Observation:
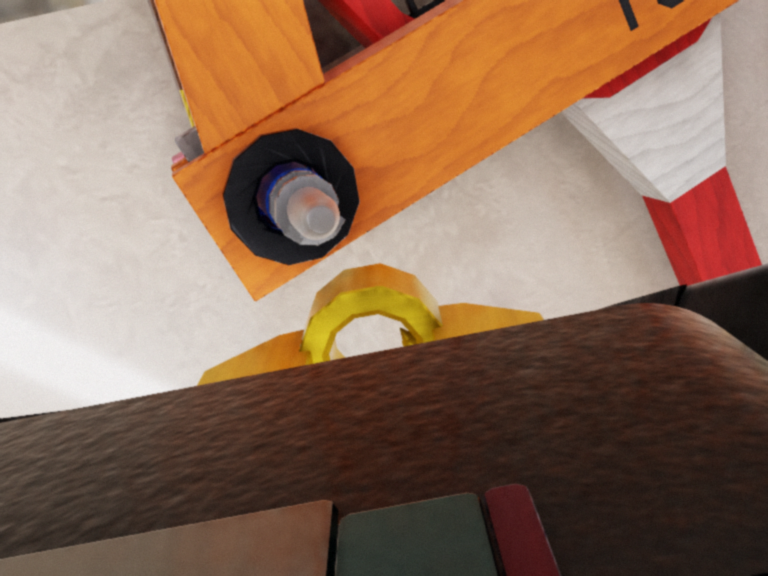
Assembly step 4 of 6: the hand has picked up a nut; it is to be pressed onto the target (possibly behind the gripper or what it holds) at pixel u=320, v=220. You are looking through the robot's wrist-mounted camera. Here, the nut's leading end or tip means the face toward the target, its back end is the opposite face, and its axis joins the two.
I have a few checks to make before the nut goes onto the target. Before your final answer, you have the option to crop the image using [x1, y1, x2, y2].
[210, 186, 600, 576]
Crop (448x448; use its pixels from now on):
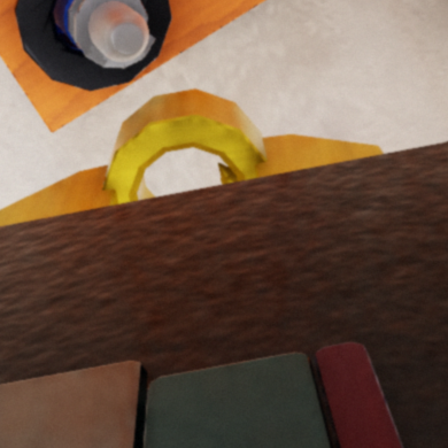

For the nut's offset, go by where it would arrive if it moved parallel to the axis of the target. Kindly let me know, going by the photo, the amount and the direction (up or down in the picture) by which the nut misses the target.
Down, 17.0 mm

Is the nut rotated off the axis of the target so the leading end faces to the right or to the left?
right

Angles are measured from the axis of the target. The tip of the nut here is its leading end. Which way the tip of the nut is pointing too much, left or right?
It points too much to the right.

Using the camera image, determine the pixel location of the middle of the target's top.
[126, 39]

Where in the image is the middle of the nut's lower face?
[189, 164]

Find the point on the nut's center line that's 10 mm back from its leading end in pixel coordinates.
[189, 188]

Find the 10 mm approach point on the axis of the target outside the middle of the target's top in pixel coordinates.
[142, 52]

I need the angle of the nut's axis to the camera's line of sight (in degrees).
19°

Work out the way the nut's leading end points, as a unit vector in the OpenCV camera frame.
[-0.01, -0.27, 0.96]

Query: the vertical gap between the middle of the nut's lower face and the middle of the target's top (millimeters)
8.7 mm

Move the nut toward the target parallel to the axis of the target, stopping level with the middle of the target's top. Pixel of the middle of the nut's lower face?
[173, 147]

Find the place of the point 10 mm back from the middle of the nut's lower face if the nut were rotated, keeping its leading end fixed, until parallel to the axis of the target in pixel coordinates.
[209, 187]

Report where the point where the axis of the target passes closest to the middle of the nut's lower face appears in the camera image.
[140, 50]
